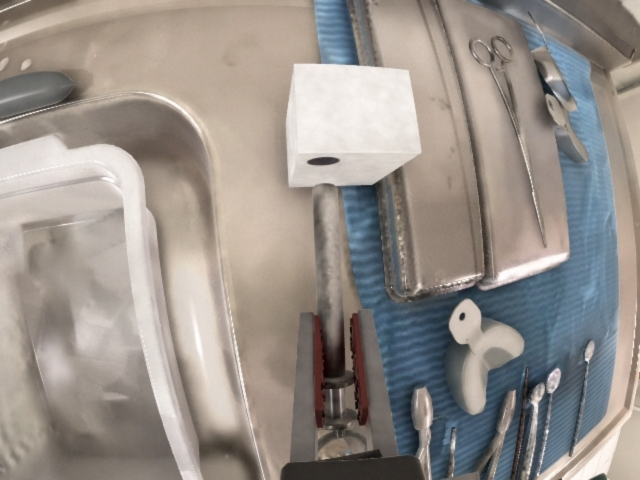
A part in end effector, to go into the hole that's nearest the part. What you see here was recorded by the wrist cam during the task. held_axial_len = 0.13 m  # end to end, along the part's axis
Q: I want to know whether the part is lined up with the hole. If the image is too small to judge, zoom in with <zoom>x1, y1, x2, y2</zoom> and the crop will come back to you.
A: <zoom>260, 130, 400, 270</zoom>
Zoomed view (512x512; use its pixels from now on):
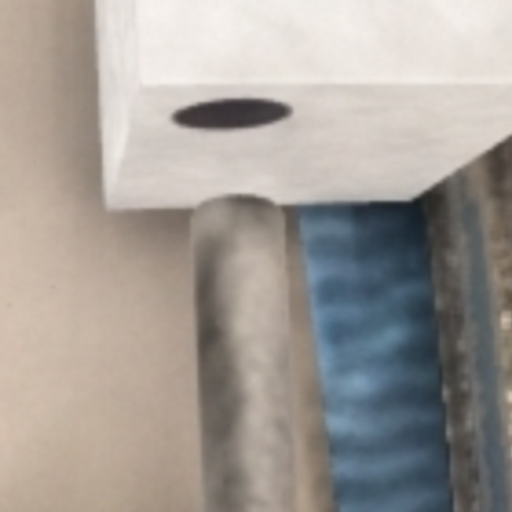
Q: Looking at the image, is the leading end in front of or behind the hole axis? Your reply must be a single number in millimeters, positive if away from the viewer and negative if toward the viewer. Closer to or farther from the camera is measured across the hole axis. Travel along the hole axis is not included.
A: 8.2
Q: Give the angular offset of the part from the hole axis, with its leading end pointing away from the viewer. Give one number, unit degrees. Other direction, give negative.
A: 5
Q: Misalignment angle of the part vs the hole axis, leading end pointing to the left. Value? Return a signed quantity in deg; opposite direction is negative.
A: 0
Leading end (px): (235, 202)
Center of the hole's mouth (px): (231, 114)
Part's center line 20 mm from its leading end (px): (246, 384)
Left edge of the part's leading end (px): (190, 205)
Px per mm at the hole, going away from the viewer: 2.5
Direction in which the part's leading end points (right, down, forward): [-0.06, -0.99, 0.11]
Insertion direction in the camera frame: [-0.07, -1.00, 0.03]
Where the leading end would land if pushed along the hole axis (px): (231, 134)
